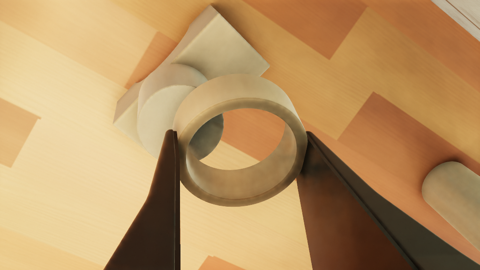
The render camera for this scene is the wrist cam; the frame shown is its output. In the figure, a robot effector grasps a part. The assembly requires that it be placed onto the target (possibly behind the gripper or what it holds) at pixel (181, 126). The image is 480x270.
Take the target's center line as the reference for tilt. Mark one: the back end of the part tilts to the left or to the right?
left
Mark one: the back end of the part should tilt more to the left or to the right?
right
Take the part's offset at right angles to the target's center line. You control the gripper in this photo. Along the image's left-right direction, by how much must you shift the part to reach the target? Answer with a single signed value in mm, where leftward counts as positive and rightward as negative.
+16.4 mm
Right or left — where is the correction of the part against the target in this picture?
Left
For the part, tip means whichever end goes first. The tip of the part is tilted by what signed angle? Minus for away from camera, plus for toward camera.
+10°
